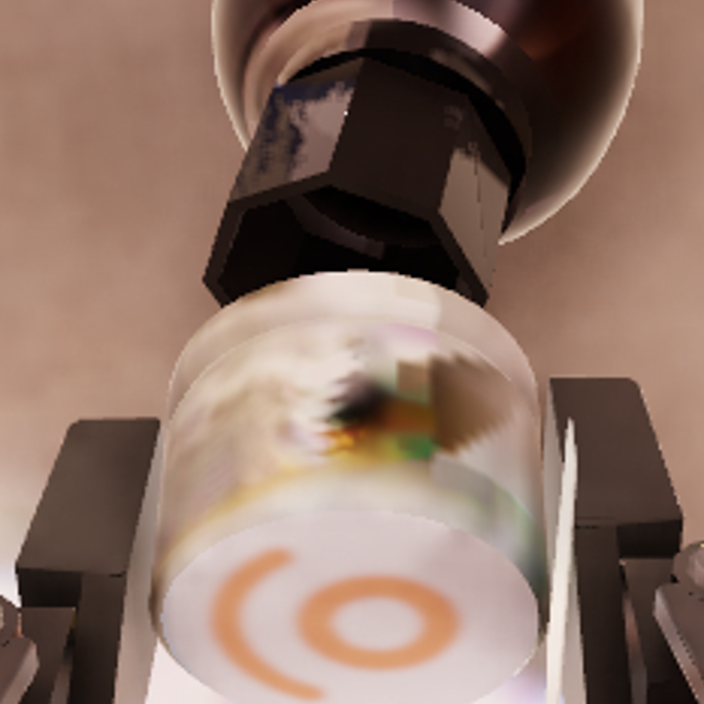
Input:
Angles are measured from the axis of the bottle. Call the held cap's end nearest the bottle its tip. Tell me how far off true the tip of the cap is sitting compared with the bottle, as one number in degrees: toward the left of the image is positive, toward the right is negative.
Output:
10°

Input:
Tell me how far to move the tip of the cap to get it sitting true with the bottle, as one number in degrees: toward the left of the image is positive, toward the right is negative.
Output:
-10°

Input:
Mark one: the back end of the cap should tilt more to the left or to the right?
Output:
left

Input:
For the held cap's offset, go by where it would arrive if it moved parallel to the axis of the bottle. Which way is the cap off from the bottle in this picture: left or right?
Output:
right

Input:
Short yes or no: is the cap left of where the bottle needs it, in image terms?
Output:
No
